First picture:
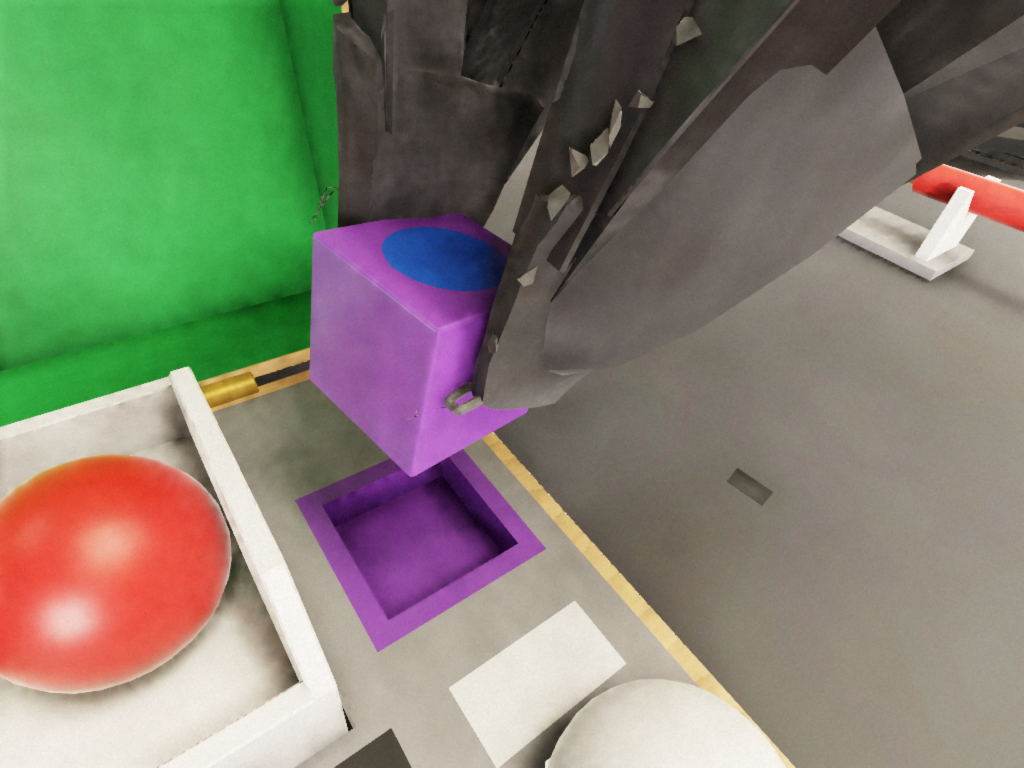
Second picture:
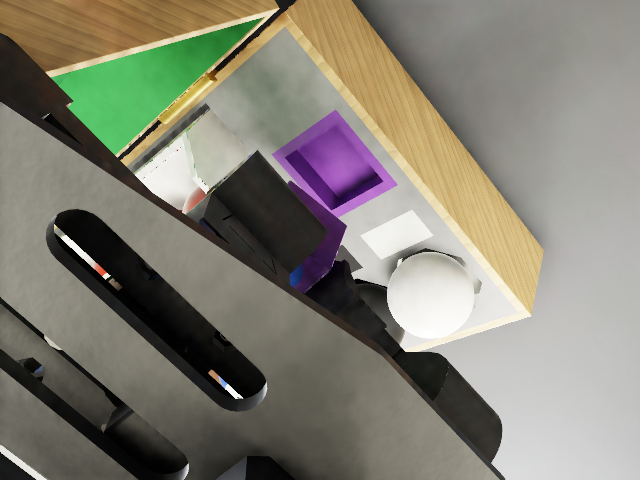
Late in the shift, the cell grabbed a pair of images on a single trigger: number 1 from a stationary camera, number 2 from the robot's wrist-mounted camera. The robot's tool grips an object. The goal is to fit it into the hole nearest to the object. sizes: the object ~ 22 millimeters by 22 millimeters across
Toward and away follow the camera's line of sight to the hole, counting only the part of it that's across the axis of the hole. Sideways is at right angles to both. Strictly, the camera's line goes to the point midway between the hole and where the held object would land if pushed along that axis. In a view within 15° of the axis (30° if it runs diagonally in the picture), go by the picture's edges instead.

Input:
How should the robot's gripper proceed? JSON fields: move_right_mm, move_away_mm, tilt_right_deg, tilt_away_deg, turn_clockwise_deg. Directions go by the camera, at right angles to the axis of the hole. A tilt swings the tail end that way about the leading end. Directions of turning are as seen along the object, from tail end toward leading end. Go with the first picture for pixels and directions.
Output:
{"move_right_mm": -0.3, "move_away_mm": 0.0, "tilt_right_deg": -8, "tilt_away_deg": -3, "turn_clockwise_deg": 11}
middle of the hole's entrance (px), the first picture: [419, 524]
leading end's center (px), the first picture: [421, 397]
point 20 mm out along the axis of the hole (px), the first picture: [419, 448]
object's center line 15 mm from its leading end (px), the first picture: [437, 307]
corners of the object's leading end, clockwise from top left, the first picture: [306, 379], [429, 334], [528, 413], [410, 481]
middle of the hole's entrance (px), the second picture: [333, 169]
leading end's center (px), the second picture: [298, 223]
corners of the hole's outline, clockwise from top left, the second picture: [284, 156], [335, 123], [384, 182], [331, 211]
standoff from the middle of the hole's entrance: 30.9 mm
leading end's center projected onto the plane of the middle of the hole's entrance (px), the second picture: [334, 169]
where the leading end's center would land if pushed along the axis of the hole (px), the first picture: [421, 524]
